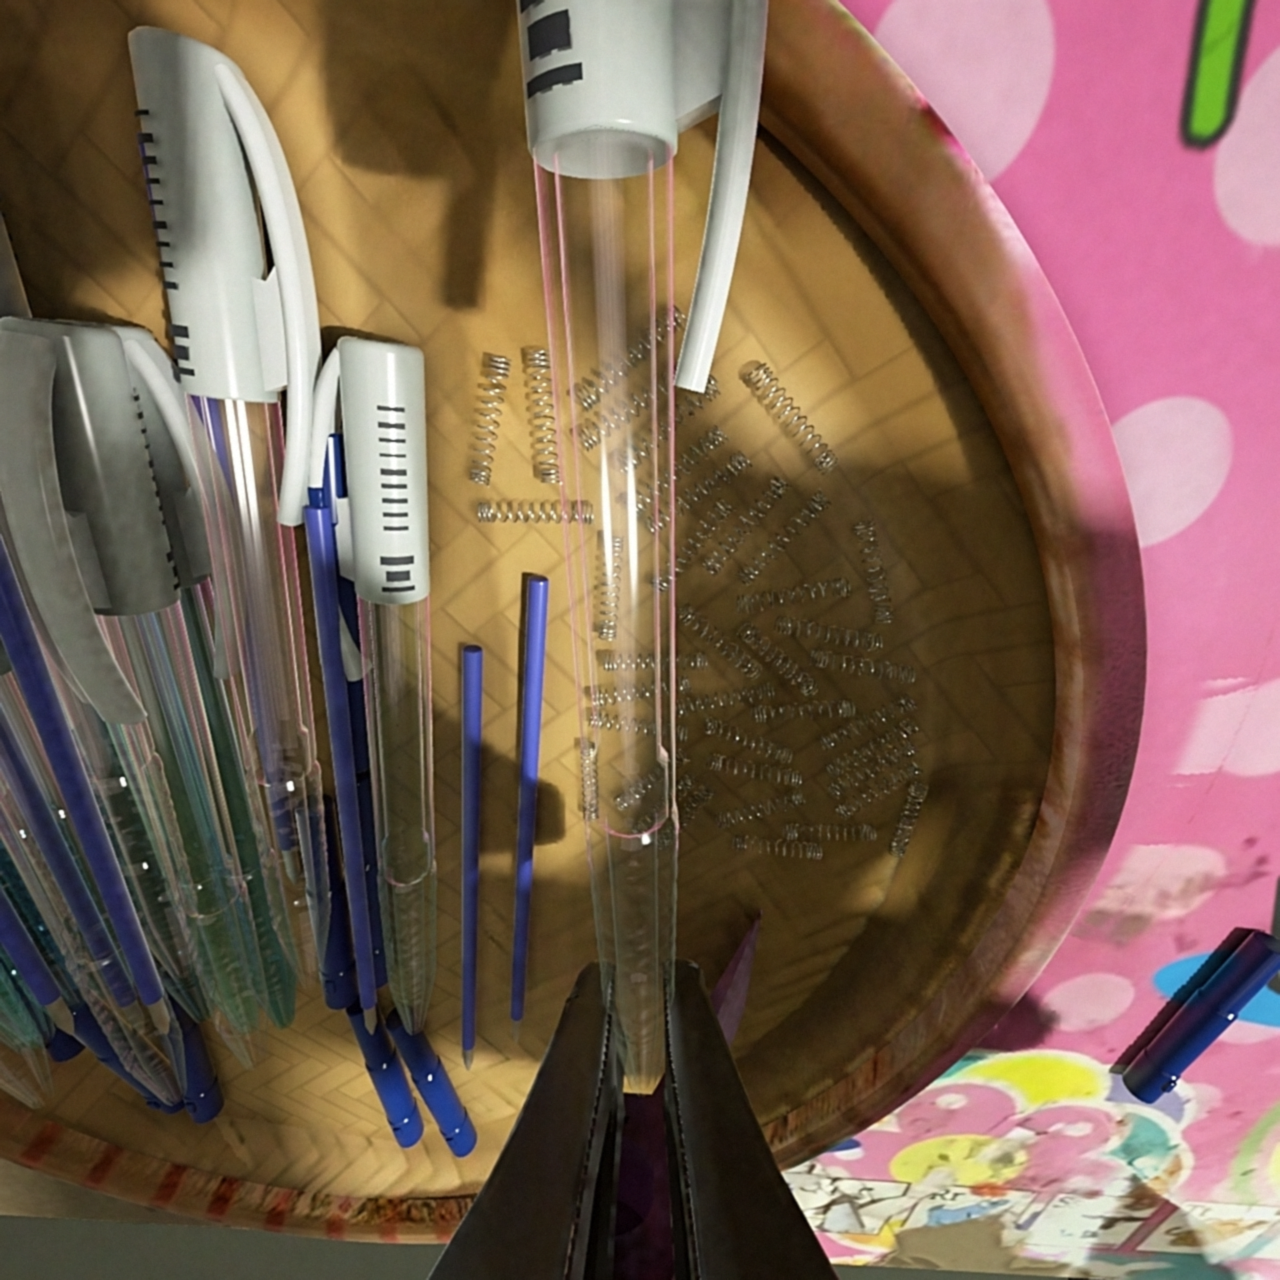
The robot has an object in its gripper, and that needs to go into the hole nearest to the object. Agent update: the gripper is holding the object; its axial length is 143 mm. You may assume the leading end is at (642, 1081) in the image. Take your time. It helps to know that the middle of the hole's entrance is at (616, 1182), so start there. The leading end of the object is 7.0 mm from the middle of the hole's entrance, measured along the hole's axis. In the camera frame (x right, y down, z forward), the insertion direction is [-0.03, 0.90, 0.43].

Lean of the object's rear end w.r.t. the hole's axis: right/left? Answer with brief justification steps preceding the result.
Leading end at (642, 1081)
50 mm back along its center line: (634, 817)
If it were straight, that would be at (659, 825)
The difference has a component of 25.4 px left
At about 8.98 px/mm, that's 25.4 / 8.98 = 2.8 mm
Its rear end leans asin(2.8 / 50) = 3° that way, so its leading end points right
Answer: Left
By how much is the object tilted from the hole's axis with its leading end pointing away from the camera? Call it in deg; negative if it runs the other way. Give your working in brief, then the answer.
If it were straight, the object would be seen about 27° from end-on
It's seen about 28° from end-on
Its rear end leans 28 - 27 = 1° farther from the camera, so its leading end points closer to the camera
Answer: -1
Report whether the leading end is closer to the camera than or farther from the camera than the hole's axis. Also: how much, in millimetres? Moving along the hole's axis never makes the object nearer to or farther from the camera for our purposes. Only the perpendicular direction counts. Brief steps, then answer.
Leading end at (642, 1081), hole at (616, 1182)
Gap along the axis ≈ 7.0 mm
Pushed straight in, it lands at (640, 1107)
Its miss has a component of 76.7 px farther from the camera
Scale that way ≈ 8.36 px/mm
Offset = 76.7 / 8.36 = 9.2 mm
Answer: 9.2 mm farther
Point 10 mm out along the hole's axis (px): (618, 1145)
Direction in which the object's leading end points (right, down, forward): [0.02, 0.91, 0.41]
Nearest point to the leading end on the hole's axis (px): (617, 1157)
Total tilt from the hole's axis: 3°
